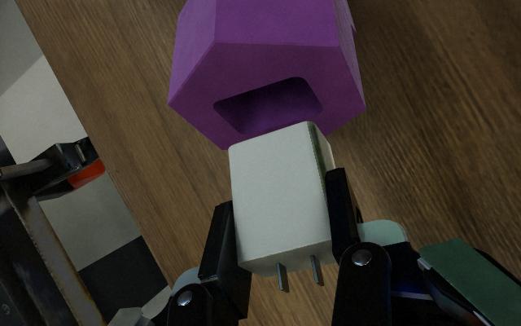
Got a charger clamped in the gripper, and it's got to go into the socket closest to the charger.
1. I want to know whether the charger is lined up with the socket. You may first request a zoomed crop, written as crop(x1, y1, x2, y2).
crop(140, 0, 450, 310)
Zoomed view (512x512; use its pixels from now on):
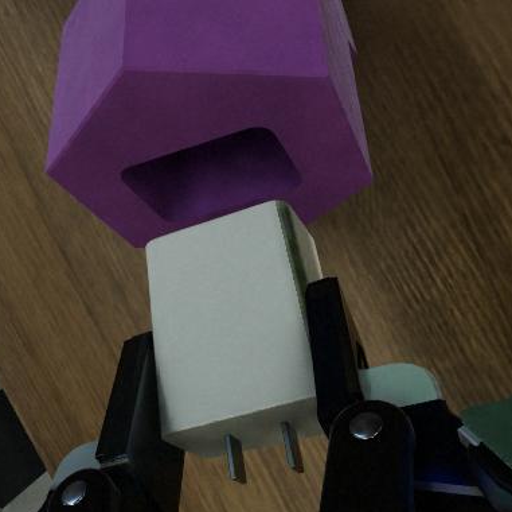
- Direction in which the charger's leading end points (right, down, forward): [-0.10, -0.83, 0.55]
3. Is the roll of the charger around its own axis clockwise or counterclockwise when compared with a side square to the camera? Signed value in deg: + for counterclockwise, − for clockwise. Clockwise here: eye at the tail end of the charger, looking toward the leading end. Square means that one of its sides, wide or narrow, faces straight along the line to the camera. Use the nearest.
18
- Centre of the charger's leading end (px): (229, 242)
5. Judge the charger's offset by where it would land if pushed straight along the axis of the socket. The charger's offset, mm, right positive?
4.0 mm
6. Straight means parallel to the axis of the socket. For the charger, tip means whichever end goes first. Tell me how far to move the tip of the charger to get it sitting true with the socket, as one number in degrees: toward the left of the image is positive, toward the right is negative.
-5°
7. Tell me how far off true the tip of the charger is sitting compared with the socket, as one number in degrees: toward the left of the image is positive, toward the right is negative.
5°
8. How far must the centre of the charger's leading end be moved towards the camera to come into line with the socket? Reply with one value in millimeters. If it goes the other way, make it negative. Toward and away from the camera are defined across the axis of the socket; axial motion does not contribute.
-0.6
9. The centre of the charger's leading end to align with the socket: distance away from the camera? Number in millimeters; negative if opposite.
0.6
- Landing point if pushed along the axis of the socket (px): (226, 177)
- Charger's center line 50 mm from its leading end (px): (260, 440)
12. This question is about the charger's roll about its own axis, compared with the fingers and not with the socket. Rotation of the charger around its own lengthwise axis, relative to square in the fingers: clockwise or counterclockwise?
Counterclockwise
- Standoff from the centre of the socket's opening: 20.1 mm
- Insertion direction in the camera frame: [-0.02, -0.88, 0.47]
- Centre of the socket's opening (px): (211, 179)
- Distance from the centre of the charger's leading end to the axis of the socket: 4.0 mm
